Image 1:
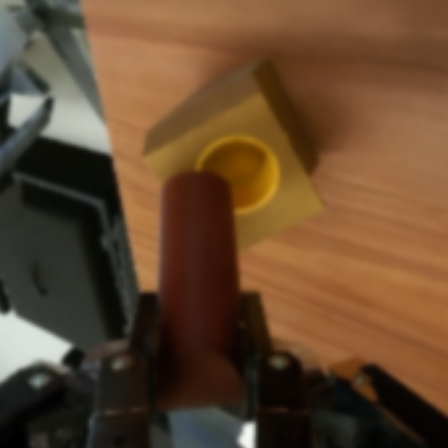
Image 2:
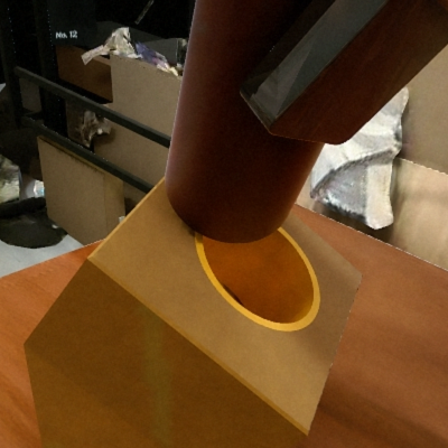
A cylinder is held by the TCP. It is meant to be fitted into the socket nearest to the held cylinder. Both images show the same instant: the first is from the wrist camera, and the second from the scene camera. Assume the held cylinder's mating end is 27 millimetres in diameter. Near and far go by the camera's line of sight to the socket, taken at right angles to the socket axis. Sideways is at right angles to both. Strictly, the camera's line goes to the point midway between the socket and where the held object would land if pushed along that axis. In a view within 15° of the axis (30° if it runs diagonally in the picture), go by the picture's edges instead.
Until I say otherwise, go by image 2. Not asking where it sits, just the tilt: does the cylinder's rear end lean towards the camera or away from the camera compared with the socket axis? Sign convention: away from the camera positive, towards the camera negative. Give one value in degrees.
-25
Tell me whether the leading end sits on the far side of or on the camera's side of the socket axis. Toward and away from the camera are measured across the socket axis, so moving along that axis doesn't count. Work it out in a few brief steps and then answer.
Image 2: leading end at [229, 186], socket at [260, 264]
Image 1: leading end at [196, 193], socket at [237, 175]
Let g be the gap along the axis, d the offset away from image 2's camera, and s the offset to the right in image 2
s ≈ -15.9 mm
In image 2 it looks 6.6 mm out along the axis: 0.81 g + 0.58 d + 0.04 s = 6.6
In image 1 it looks 2.8 mm out along the axis: 0.41 g - 0.9 d - 0.16 s = 2.8
Solving: g = 6.9 mm, d = 2.9 mm
Answer: far side
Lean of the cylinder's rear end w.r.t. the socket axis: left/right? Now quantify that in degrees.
11 degrees left
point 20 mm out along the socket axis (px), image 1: [242, 198]
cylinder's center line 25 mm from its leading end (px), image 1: [198, 251]
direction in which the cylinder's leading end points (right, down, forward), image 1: [-0.04, -0.72, 0.70]
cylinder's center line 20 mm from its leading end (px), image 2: [250, 125]
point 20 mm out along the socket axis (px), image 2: [321, 206]
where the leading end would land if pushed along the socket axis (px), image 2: [211, 207]
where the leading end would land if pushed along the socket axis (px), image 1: [196, 185]
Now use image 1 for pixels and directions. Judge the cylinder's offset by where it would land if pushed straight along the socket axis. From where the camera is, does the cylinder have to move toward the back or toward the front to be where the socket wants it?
front
